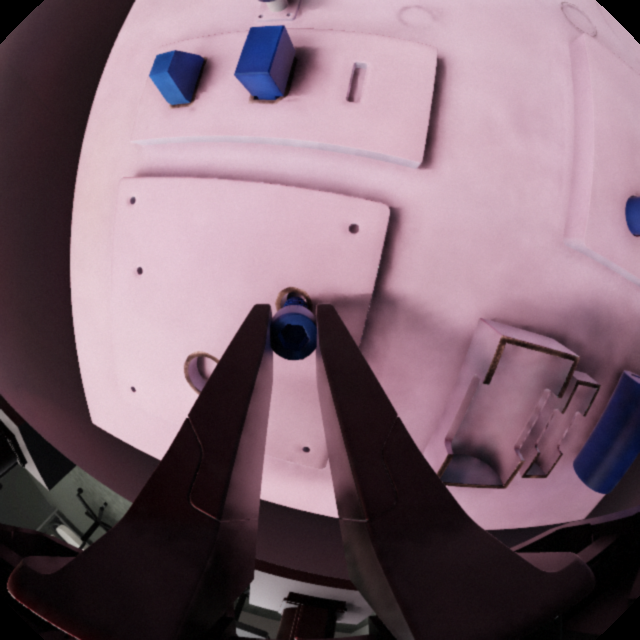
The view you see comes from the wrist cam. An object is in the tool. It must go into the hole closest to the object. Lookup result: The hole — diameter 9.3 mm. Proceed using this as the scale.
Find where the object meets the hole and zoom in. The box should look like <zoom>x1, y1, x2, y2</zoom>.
<zoom>220, 270, 330, 380</zoom>
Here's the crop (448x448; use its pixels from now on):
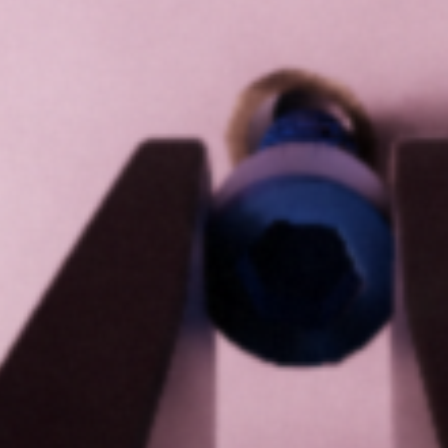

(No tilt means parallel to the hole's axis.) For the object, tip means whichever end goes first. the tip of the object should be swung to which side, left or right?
right

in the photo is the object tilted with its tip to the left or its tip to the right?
left

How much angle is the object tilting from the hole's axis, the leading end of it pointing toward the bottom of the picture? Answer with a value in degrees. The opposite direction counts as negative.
-1
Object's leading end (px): (308, 154)
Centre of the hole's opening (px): (300, 144)
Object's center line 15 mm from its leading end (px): (304, 210)
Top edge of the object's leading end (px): (307, 106)
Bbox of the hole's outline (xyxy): [246, 89, 355, 199]
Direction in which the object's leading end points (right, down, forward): [-0.06, -0.30, 0.95]
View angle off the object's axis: 15°
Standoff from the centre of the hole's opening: 1.4 mm
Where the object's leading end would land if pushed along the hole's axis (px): (312, 150)
